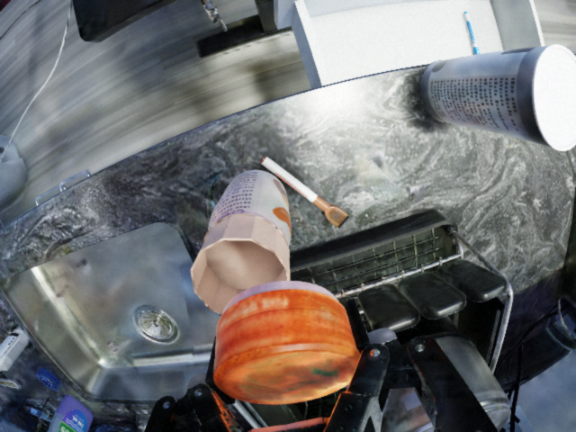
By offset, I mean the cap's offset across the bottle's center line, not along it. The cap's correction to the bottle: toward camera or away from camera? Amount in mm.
Toward camera, 2 mm.
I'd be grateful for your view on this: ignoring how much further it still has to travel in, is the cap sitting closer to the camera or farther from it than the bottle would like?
farther
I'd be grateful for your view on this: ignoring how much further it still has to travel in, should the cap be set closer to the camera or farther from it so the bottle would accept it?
closer
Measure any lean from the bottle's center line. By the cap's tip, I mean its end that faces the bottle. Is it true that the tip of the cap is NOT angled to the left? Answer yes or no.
no
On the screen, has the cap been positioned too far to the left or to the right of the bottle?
It has been positioned too far to the right.
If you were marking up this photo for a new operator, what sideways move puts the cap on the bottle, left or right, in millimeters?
Left, 26 mm
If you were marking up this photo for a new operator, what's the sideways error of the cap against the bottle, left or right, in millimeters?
Right, 26 mm
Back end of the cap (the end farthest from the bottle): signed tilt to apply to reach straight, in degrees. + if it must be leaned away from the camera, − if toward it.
-13°
